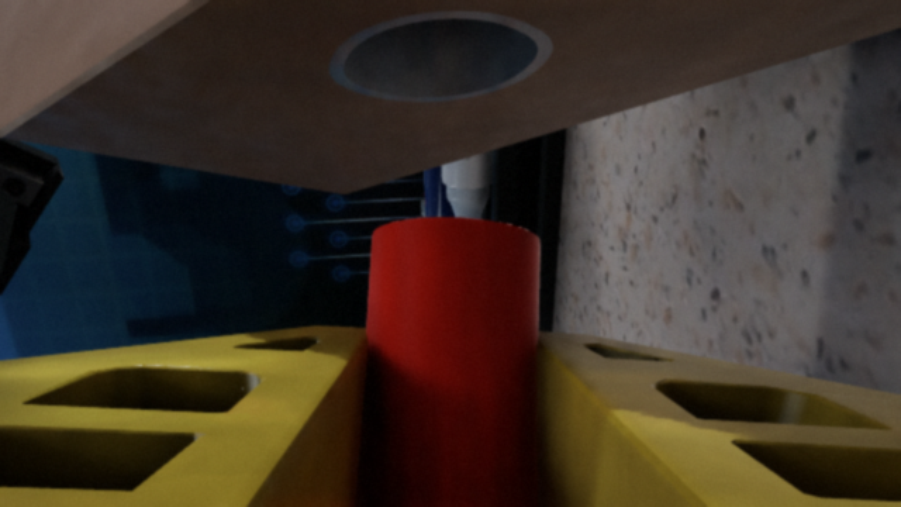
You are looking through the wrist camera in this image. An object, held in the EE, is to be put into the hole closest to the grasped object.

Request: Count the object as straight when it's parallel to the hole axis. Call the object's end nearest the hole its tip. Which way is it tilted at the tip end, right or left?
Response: right

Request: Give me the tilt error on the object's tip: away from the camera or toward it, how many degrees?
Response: Away from the camera, 4.5°

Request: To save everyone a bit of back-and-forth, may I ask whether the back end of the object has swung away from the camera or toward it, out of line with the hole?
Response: Toward
